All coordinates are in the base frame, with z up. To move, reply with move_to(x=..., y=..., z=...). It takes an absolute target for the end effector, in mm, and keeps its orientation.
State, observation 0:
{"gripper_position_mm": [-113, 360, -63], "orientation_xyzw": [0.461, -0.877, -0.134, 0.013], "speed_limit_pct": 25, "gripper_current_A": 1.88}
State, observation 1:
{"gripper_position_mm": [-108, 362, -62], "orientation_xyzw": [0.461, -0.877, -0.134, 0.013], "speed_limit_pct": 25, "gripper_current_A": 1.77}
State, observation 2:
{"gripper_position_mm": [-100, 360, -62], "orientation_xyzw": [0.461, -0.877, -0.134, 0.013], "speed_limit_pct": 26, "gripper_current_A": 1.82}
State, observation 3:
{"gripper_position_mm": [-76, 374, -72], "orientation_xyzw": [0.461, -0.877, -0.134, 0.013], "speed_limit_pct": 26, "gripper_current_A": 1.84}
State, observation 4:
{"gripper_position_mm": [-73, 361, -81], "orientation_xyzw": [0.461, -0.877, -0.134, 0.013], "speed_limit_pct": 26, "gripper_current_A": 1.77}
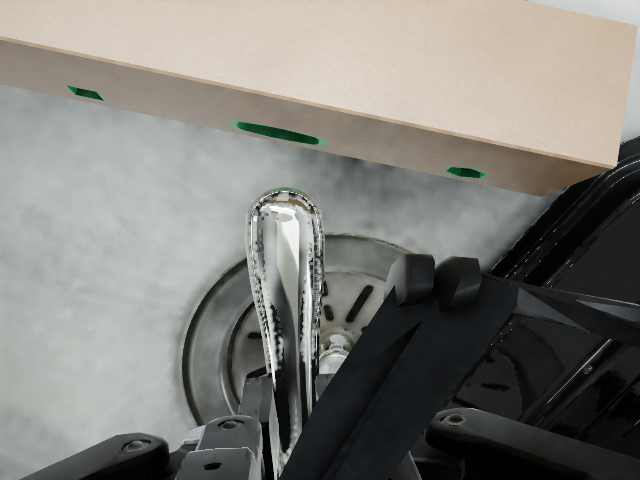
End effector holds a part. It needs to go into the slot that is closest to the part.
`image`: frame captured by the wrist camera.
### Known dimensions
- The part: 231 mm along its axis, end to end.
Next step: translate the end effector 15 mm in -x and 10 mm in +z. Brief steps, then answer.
Now at [-73, 361, -81]
Move by [-15, 0, 10]
x: -73 - 15 = -88
y: 361 + 0 = 361
z: -81 + 10 = -71
Answer: move_to(x=-88, y=361, z=-71)
